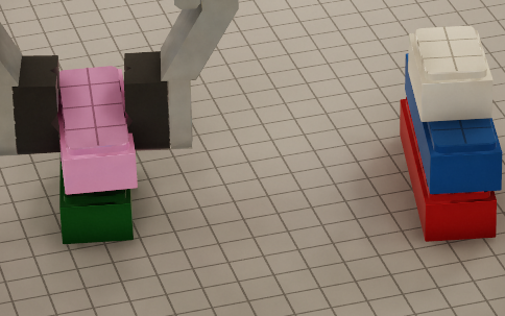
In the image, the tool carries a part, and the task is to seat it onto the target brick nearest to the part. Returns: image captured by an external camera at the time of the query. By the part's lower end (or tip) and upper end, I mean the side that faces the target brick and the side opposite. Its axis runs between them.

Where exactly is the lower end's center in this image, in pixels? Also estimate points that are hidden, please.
(95, 147)

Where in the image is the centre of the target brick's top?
(94, 161)

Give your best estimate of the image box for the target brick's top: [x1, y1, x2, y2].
[62, 126, 126, 197]

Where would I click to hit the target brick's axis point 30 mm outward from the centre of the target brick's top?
(85, 43)

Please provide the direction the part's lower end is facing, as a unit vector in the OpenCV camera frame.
[0.01, 0.78, 0.63]

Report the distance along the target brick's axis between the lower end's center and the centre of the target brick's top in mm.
5.2 mm

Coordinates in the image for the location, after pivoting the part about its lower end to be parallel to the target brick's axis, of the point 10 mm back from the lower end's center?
(92, 108)

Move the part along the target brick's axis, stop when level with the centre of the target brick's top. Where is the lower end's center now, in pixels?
(96, 167)

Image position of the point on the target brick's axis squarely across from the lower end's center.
(92, 141)

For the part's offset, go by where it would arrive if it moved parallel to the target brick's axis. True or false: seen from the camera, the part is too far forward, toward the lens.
True

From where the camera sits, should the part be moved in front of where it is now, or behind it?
behind

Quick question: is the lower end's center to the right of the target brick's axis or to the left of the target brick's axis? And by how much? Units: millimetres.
0.5 mm right

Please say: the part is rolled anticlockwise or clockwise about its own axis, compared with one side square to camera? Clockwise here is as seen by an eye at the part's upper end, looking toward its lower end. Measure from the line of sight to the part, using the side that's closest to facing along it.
Anticlockwise

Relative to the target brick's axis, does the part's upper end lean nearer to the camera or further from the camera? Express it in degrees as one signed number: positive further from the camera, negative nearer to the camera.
-7

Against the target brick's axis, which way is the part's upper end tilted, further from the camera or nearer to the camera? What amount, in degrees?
7° nearer

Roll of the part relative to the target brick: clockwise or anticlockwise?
Anticlockwise

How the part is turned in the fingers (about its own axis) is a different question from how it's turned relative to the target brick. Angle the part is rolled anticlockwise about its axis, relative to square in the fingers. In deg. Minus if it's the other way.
5
